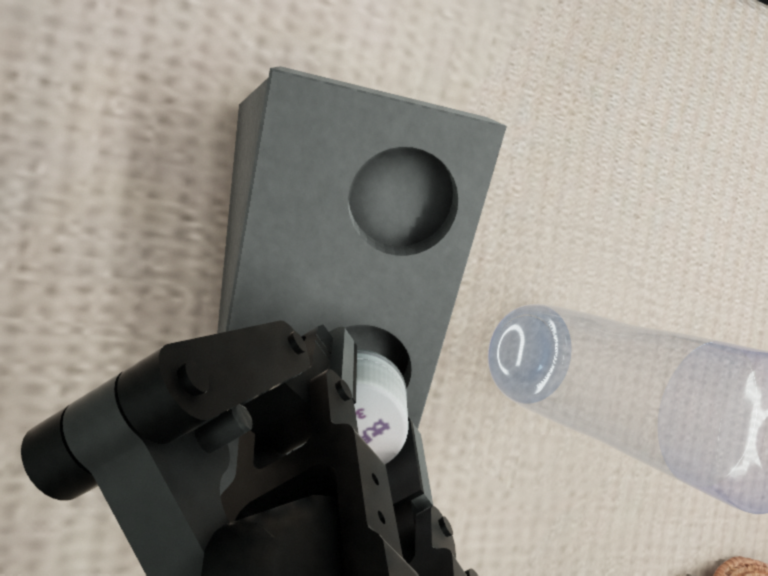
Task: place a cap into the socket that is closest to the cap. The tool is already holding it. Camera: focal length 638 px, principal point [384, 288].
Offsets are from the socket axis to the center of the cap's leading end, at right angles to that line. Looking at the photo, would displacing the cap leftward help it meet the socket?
No

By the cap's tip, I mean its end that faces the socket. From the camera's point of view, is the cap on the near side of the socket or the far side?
The near side.

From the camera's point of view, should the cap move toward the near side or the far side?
Toward the far side.
